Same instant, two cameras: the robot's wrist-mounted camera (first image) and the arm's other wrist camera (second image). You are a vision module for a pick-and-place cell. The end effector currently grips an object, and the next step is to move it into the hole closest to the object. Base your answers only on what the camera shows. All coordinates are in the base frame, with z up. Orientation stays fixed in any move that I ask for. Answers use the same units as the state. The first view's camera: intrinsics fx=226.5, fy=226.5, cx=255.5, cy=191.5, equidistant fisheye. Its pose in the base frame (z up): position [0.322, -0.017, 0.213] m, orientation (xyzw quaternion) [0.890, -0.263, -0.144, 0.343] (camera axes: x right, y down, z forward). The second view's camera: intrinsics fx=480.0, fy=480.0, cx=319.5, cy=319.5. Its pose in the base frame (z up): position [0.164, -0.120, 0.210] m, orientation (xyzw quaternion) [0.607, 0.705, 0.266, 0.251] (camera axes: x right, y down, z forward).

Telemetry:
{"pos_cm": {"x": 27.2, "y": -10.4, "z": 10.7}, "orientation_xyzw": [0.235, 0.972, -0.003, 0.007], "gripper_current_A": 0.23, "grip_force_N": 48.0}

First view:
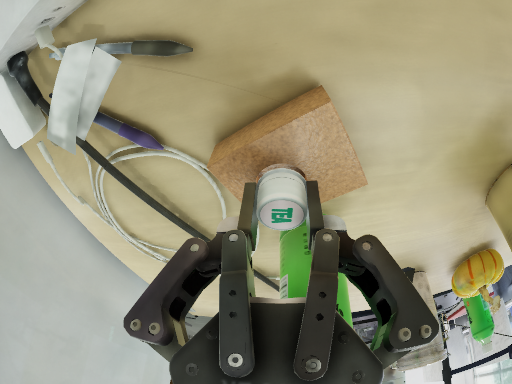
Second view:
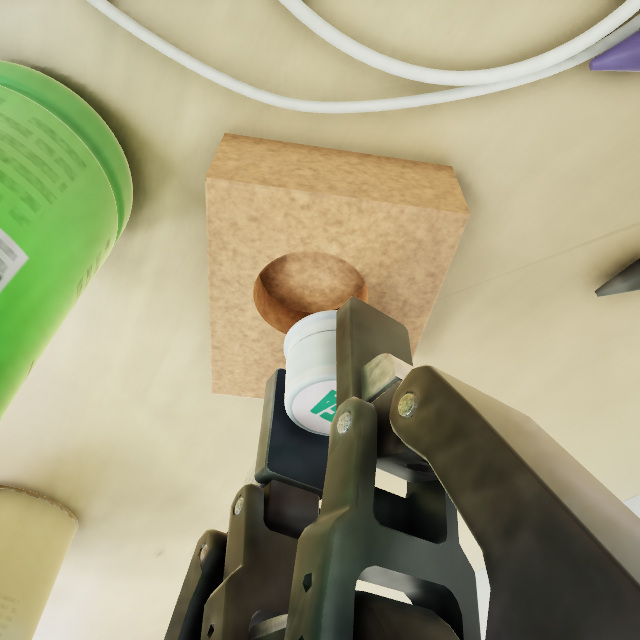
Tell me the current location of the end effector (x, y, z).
{"x": 27.2, "y": -10.4, "z": 10.7}

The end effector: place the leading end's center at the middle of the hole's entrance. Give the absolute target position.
{"x": 26.7, "y": -11.3, "z": 9.1}
